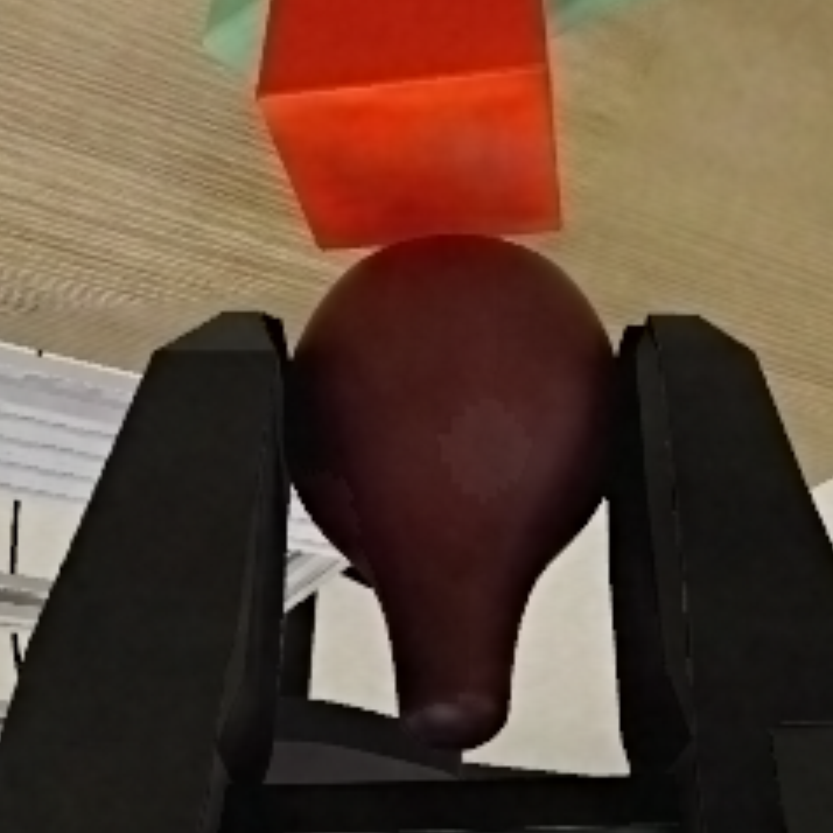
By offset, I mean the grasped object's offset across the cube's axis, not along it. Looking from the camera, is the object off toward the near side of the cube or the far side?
Far side
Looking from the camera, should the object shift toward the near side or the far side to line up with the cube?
Near side
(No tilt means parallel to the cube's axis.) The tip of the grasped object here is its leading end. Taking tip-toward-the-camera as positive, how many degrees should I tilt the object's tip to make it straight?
12 degrees
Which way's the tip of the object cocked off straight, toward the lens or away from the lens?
Away
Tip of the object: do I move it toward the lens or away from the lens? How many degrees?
Toward the lens, 12°
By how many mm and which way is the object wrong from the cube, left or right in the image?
3.4 mm right
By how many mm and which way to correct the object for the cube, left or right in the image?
3.4 mm left
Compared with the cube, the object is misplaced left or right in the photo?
Right
